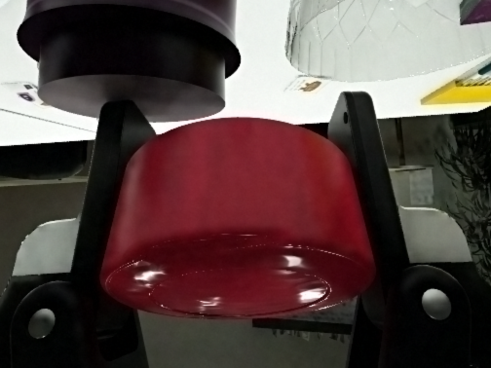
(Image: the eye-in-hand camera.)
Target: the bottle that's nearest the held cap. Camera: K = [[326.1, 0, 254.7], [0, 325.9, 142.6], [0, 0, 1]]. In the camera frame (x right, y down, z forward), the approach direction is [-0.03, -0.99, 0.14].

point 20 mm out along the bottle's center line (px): (138, 186)
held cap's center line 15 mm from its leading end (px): (240, 257)
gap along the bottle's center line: 21.8 mm
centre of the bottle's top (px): (139, 104)

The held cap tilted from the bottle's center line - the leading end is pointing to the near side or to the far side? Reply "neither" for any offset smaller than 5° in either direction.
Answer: far side

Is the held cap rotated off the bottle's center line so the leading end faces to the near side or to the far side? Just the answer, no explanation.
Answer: far side
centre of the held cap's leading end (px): (240, 191)

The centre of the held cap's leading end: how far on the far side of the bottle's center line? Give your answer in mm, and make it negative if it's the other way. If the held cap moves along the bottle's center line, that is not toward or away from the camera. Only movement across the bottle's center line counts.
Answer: -8.2
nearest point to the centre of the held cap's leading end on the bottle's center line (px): (137, 194)
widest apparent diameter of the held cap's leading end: 227 px
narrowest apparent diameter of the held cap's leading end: 121 px
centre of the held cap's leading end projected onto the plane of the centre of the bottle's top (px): (237, 97)
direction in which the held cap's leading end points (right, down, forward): [-0.04, -0.78, 0.63]
